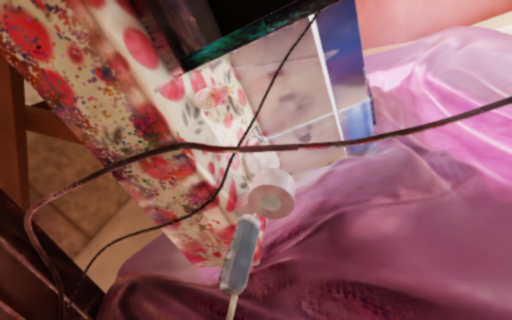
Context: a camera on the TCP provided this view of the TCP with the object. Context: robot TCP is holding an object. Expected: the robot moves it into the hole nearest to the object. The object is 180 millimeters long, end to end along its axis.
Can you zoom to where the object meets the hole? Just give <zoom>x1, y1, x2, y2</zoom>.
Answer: <zoom>160, 120, 340, 300</zoom>
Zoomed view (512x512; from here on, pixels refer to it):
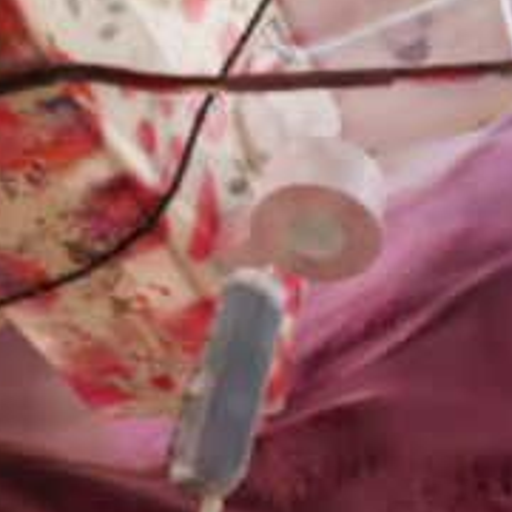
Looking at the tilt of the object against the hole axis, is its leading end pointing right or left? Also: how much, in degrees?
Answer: 0°
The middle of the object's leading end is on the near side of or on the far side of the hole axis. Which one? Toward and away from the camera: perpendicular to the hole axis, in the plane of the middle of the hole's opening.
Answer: near side
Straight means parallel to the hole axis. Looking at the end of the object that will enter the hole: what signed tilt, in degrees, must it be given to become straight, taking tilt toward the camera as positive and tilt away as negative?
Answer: -10°
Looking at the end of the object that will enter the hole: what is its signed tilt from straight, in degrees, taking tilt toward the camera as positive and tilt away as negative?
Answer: 10°
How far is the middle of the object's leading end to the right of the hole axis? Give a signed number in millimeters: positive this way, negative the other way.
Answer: -16
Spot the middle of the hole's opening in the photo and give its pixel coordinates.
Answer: (313, 235)
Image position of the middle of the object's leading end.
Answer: (258, 281)
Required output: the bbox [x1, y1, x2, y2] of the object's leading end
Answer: [232, 264, 285, 296]
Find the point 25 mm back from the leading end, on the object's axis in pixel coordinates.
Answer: (239, 350)
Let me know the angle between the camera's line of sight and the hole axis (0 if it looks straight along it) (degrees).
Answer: 44°
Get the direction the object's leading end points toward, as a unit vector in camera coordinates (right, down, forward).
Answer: [0.21, -0.66, 0.72]
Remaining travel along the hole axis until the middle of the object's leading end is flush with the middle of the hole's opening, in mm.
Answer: 34 mm
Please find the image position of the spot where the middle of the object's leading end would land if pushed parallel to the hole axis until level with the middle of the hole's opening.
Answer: (277, 214)
